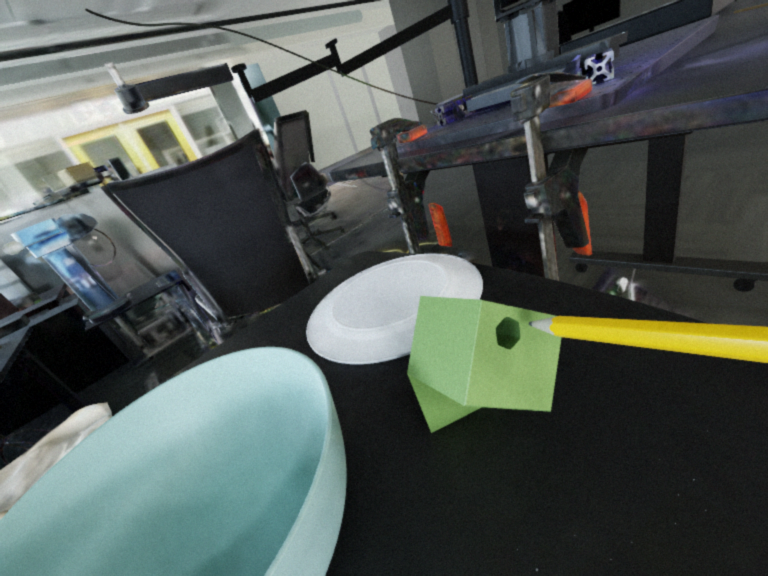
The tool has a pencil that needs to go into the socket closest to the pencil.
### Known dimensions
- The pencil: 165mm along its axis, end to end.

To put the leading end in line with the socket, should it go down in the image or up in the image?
down
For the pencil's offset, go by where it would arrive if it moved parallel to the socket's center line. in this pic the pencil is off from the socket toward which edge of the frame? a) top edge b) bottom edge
a
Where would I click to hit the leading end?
[529, 323]
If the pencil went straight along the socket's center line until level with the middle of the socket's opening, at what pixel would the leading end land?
[521, 322]
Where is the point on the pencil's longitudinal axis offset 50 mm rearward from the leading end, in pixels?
[666, 335]
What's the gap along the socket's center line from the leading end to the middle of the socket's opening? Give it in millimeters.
4.3 mm
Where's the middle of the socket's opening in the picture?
[508, 333]
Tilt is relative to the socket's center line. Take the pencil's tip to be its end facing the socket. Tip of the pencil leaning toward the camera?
No
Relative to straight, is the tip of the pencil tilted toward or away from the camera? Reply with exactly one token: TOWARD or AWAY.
AWAY
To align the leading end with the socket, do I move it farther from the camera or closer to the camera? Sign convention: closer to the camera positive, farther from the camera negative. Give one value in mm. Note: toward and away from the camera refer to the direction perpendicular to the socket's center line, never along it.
+6.4
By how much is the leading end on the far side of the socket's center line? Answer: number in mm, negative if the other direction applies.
+6.4
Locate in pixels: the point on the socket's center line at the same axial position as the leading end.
[515, 334]
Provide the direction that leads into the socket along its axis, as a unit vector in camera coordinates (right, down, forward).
[-0.37, -0.01, 0.93]
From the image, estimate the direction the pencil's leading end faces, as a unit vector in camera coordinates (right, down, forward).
[-0.31, 0.04, 0.95]
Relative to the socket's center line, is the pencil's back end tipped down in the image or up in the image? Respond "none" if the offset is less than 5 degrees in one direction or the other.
none
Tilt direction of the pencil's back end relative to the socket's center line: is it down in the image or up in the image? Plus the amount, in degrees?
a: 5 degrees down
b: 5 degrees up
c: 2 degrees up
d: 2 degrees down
c
